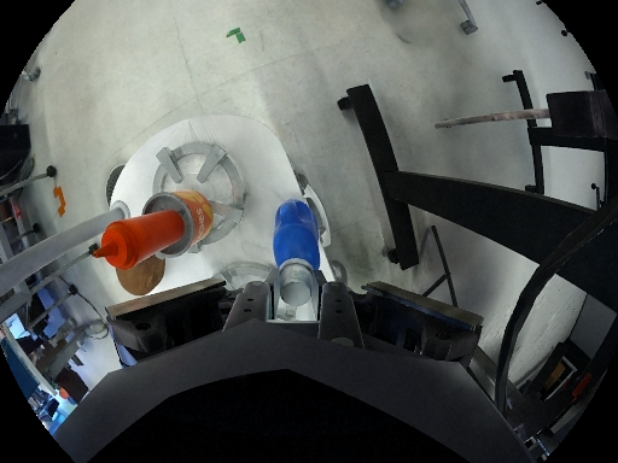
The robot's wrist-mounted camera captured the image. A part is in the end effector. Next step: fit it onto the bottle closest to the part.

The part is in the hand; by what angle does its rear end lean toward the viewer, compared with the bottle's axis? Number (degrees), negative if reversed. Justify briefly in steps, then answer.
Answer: Leading end at [296, 274]
20 mm back along its center line: [295, 290]
If it were straight, that would be at [296, 289]
The difference has a component of 1.7 px away from the viewer
At about 1.35 px/mm, that's 1.7 / 1.35 = 1.3 mm
Its rear end leans asin(1.3 / 20) = 4° that way, so its leading end points toward the viewer
So: -4
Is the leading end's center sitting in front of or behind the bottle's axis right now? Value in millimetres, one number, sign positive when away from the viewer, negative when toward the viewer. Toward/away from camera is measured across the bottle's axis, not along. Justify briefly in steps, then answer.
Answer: Leading end at [296, 274], bottle at [296, 260]
Gap along the axis ≈ 23.4 mm
Pushed straight on, it lands at [296, 260]
Its miss has a component of 0.3 px away from the viewer
Scale that way ≈ 1.14 px/mm
Offset = 0.3 / 1.14 = 0.3 mm
So: +0.3
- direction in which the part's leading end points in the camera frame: [-0.03, -0.35, 0.93]
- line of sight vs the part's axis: 32°
